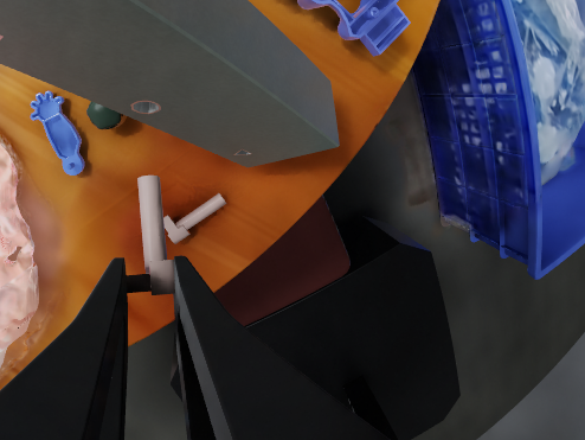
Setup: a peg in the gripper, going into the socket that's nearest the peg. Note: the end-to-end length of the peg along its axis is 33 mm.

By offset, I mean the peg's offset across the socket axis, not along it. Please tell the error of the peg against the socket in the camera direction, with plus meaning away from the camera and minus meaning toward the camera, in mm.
-2.4 mm
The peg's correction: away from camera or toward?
Away from the camera.
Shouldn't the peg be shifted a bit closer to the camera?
No
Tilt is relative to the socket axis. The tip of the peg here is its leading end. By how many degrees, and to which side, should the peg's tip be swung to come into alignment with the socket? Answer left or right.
7 degrees, right
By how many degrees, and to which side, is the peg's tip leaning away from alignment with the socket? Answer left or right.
7 degrees, left
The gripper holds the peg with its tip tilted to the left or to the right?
The tip is tilted to the left.
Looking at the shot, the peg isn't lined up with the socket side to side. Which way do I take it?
Left
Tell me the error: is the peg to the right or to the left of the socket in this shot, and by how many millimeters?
To the right, 1.9 millimeters
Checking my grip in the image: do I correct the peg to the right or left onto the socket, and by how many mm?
Left, 1.9 mm
